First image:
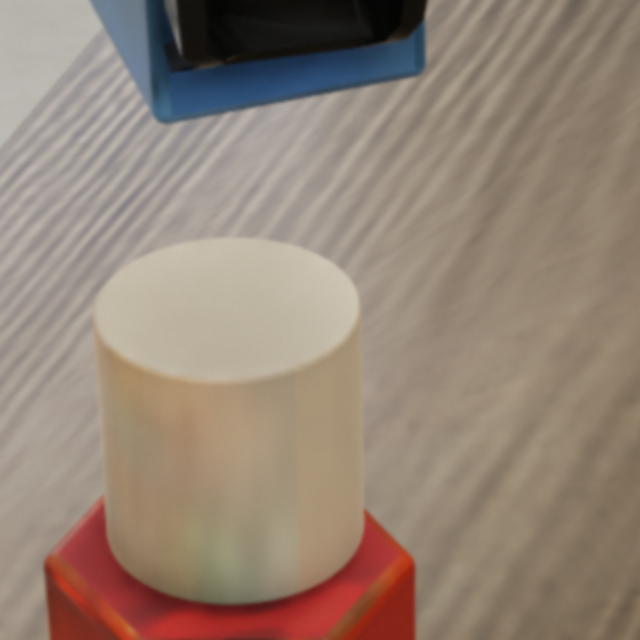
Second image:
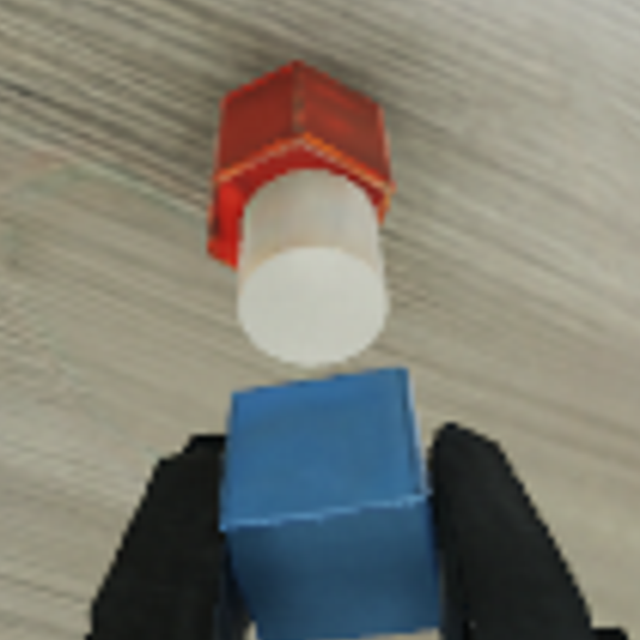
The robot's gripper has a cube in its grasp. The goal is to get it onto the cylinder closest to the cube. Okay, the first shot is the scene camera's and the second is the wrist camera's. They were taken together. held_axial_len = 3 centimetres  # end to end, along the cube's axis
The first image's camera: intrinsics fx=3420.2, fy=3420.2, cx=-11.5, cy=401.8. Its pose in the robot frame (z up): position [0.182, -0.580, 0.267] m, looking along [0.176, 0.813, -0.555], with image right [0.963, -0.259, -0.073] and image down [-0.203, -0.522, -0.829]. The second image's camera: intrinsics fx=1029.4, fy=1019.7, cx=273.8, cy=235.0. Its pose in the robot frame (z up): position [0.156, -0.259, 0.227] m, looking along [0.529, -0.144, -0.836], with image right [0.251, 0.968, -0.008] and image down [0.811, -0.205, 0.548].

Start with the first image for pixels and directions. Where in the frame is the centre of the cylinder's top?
(226, 304)

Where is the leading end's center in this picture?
(253, 37)

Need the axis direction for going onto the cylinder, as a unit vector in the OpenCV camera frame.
[0.07, 0.83, 0.56]

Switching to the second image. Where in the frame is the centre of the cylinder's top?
(312, 309)

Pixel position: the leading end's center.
(332, 438)

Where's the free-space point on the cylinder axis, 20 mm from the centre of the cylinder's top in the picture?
(315, 379)

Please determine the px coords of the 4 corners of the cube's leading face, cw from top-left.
(228, 388), (406, 361), (430, 485), (265, 507)

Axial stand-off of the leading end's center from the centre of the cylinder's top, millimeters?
30.5 mm

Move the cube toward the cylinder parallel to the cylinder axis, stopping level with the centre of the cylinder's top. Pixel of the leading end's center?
(326, 326)

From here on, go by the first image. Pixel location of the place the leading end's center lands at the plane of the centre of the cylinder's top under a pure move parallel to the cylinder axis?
(262, 288)

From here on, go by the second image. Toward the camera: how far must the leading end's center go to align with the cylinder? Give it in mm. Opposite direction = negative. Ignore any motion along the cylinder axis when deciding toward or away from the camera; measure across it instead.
4.2

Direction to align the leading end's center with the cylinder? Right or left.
left

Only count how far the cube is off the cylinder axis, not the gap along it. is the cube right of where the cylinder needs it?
yes

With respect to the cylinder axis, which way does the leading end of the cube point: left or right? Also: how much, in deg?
right, 1°
